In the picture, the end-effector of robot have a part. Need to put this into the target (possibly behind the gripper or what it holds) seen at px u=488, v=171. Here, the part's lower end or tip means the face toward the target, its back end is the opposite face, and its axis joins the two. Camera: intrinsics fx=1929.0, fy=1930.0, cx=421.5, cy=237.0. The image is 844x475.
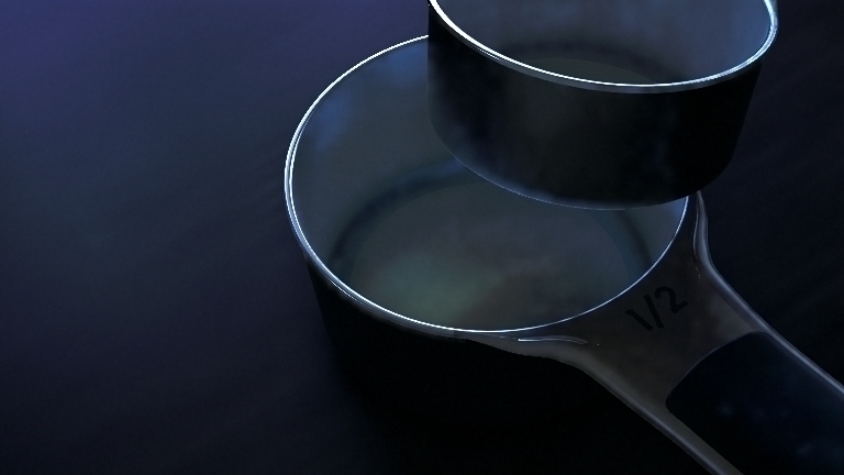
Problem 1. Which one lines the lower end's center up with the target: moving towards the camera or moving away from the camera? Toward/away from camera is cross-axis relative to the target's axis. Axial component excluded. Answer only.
towards
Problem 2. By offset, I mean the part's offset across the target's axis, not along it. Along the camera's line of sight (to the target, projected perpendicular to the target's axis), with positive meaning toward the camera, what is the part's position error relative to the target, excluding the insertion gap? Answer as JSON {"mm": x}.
{"mm": -2.1}
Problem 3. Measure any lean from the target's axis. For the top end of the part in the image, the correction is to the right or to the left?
left
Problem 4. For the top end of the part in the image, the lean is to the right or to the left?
right
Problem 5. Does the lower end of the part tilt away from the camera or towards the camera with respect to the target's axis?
towards
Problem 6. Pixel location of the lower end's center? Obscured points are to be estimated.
[579, 125]
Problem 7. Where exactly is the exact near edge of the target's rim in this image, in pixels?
[481, 329]
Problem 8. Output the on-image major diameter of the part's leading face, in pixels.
309
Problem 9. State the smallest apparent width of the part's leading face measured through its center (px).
162
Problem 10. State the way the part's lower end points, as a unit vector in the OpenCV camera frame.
[-0.09, 0.81, 0.58]
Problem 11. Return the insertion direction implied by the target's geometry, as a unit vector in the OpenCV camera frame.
[0.03, 0.64, 0.77]
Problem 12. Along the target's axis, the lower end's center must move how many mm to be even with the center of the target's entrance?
10.0 mm
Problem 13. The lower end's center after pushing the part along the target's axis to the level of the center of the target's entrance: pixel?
[577, 164]
